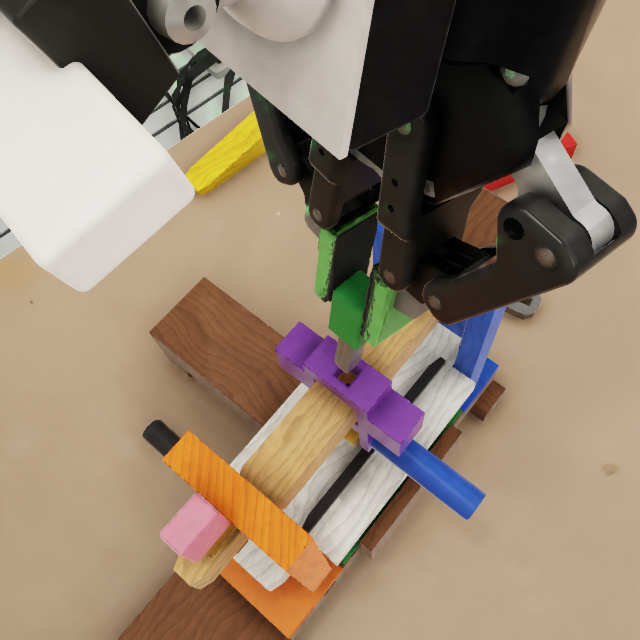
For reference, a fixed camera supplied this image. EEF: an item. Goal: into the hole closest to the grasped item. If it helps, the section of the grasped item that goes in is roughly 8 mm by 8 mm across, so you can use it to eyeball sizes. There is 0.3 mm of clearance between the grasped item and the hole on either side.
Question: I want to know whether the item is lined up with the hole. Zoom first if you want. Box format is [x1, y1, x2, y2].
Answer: [290, 310, 390, 410]
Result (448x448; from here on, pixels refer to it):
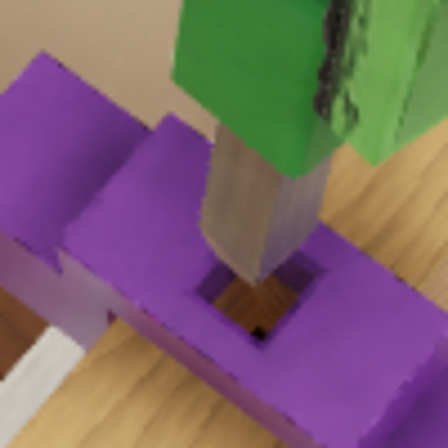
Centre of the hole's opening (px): (253, 280)
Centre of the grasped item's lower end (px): (251, 255)
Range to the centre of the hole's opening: 29.7 cm
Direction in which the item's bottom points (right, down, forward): [-0.08, 0.59, 0.81]
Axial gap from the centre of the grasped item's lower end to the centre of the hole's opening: 8.3 mm
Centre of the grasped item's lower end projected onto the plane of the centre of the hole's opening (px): (254, 287)
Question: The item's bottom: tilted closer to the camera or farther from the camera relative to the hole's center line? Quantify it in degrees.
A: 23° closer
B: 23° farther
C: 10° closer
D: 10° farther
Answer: C
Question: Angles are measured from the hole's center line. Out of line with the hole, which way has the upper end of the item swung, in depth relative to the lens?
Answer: Away from the lens
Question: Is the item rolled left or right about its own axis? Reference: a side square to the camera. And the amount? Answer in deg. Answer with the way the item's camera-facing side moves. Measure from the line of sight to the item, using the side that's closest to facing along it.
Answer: 33° left
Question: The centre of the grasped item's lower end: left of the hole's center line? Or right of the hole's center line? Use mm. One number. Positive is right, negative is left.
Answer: 0.0
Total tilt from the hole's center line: 14°
